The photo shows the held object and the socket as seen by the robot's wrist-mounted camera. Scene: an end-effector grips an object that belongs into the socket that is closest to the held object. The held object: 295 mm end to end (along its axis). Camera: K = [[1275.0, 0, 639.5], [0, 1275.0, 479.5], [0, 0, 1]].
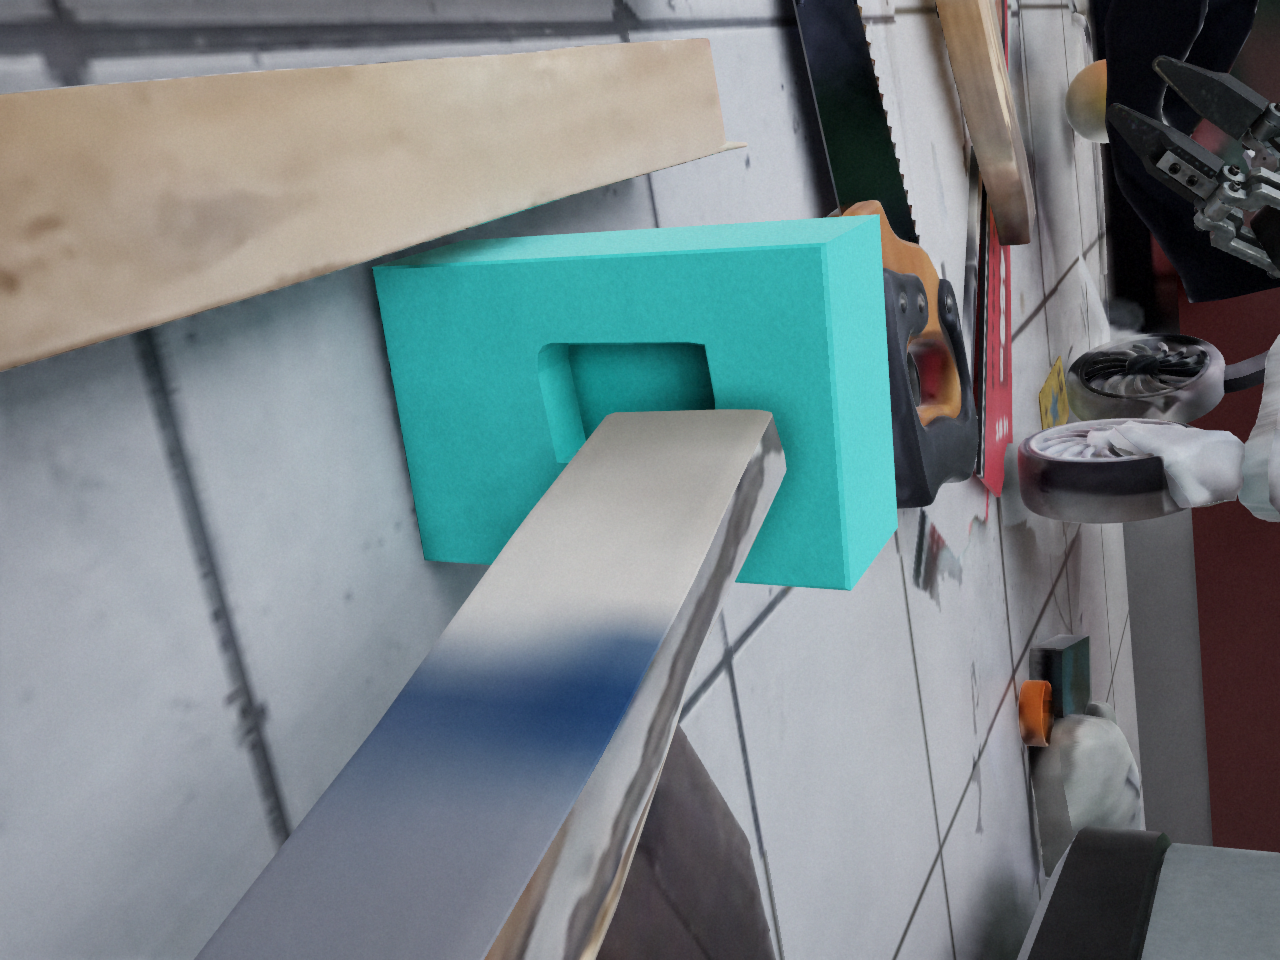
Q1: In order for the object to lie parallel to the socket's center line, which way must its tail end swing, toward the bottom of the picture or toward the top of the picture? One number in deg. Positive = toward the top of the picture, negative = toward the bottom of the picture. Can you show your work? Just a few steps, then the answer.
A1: Leading end at [697, 457]
50 mm back along its center line: [599, 636]
If it were straight, that would be at [565, 559]
The difference has a component of 75.6 px toward the bottom of the picture
At about 6.02 px/mm, that's 75.6 / 6.02 = 12.6 mm
Its tail end leans asin(12.6 / 50) = 15° that way, so its leading end points toward the top of the picture
=> 15

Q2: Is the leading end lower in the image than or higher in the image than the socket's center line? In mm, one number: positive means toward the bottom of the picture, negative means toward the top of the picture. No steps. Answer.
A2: 5.9

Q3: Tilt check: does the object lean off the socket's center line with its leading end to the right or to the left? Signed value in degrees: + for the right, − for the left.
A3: -5

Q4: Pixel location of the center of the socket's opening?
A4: [625, 403]

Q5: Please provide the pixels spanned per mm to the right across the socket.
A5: 4.8

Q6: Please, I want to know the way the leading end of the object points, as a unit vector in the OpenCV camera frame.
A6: [0.33, -0.56, 0.76]

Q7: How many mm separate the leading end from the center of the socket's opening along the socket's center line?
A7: 6.8 mm

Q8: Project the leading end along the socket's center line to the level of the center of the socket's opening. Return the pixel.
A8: [711, 446]
